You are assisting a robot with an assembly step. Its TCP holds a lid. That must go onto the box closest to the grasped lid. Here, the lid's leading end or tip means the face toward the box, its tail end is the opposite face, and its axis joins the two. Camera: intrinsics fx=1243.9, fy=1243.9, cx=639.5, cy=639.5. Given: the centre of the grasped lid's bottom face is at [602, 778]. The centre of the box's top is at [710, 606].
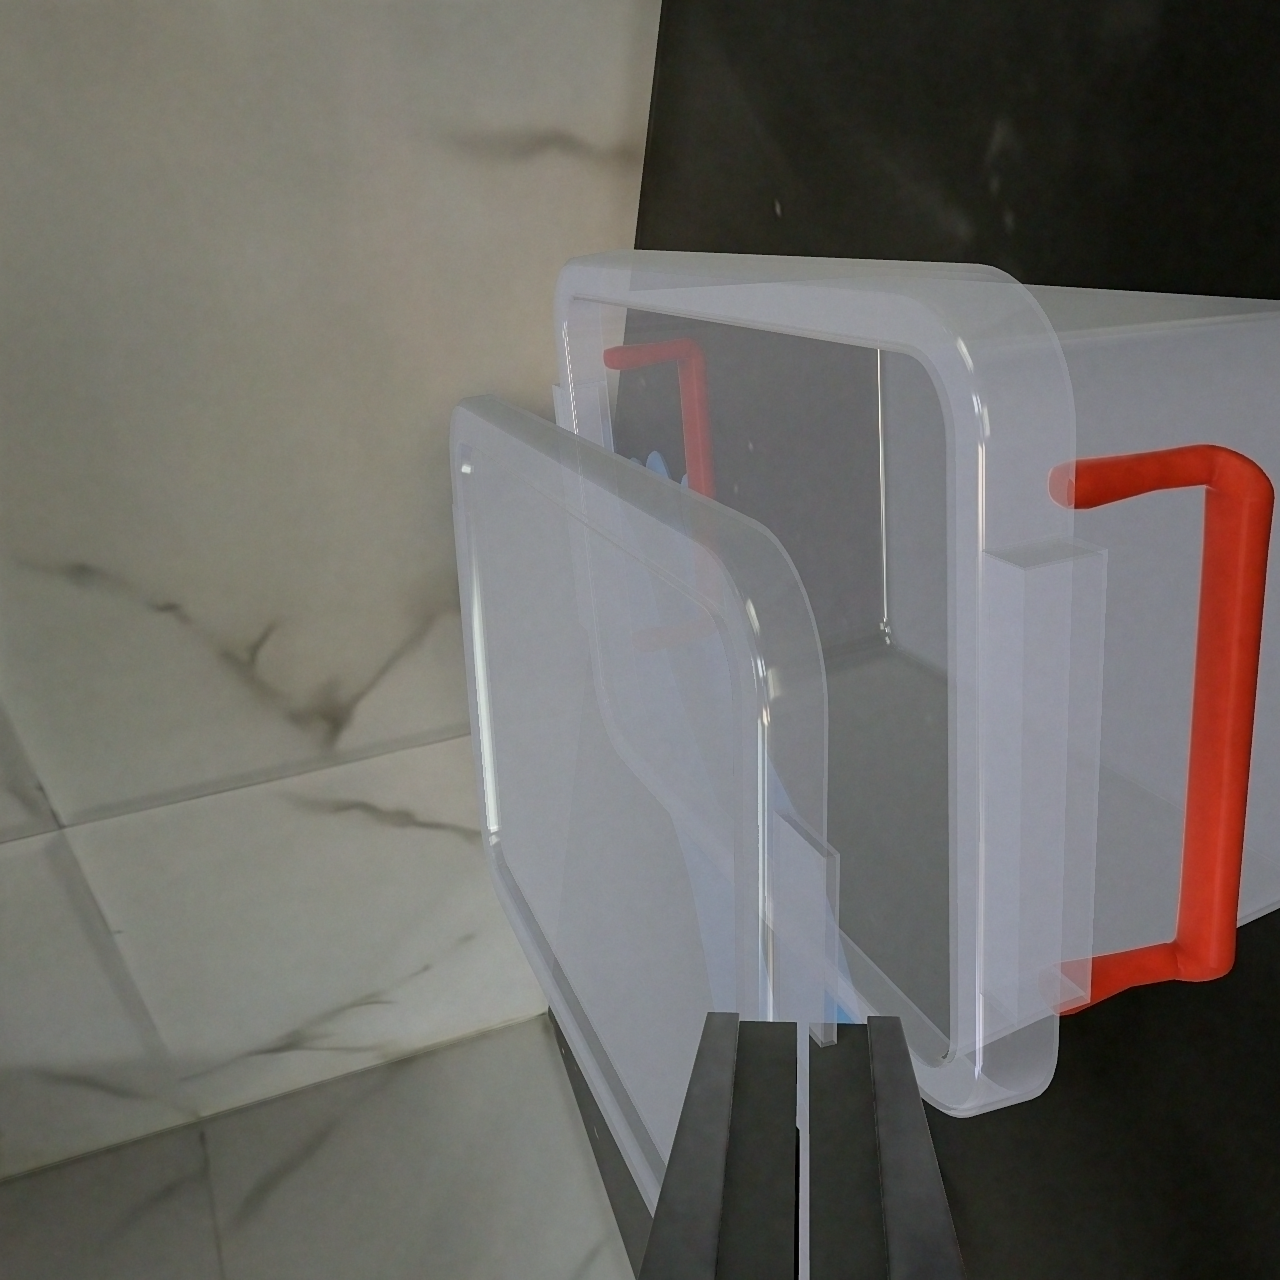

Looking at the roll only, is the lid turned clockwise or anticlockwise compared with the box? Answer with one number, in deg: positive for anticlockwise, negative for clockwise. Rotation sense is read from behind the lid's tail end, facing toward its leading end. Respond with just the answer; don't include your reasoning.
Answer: 1
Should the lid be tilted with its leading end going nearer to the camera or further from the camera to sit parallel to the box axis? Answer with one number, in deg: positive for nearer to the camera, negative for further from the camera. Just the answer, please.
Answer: 1
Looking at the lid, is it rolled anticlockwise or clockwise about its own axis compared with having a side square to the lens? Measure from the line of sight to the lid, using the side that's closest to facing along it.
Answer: Clockwise
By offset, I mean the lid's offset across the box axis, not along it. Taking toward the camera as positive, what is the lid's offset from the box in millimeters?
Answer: -8 mm
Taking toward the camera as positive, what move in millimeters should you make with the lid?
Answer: 8 mm
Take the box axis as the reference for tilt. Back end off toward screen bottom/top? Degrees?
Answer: Toward screen top, 4°
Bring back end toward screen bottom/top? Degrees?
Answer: Toward screen bottom, 4°
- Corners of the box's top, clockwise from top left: [535, 257], [1027, 292], [1013, 1209], [589, 726]
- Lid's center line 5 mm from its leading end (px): [580, 782]
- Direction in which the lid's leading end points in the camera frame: [0.94, -0.14, 0.30]
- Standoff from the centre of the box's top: 30 mm
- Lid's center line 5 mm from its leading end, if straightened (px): [580, 784]
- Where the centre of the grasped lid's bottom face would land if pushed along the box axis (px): [730, 746]
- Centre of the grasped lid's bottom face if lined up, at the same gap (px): [579, 634]
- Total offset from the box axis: 32 mm
